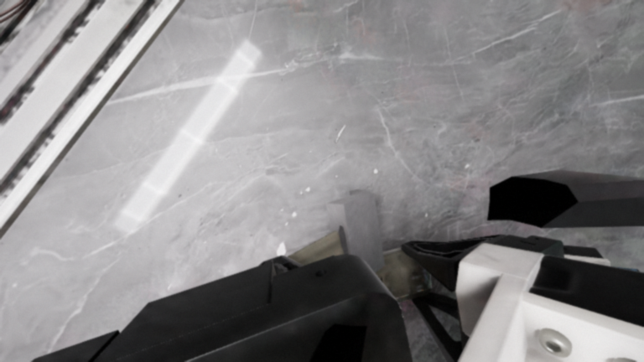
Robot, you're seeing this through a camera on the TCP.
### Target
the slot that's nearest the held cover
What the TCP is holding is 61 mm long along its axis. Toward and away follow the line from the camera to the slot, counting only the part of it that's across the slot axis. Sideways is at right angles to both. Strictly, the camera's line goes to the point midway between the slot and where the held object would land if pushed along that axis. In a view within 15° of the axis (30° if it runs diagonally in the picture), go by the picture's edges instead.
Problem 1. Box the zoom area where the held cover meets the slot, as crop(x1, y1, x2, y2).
crop(280, 190, 380, 290)
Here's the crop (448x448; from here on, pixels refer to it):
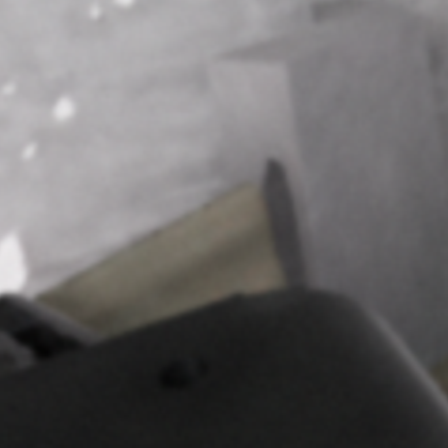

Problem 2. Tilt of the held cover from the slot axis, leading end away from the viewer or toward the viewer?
Toward

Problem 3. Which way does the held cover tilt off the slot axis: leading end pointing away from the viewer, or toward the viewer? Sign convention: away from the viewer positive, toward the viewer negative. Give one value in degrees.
-10

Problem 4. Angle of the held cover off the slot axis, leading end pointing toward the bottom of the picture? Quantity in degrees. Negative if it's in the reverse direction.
-3

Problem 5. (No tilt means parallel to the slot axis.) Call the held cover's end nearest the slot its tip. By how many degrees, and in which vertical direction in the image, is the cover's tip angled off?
3° up

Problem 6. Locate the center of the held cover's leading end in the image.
[279, 243]

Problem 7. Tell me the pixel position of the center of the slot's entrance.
[286, 240]

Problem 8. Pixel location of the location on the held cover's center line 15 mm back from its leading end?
[206, 287]

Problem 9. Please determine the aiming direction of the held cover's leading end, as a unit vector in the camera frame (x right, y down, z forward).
[0.80, -0.30, 0.51]

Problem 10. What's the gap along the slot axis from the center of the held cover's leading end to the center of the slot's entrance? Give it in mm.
1.4 mm

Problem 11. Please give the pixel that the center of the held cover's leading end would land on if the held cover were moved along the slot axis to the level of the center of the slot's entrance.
[285, 240]

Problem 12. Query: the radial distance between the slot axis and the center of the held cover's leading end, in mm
0.3
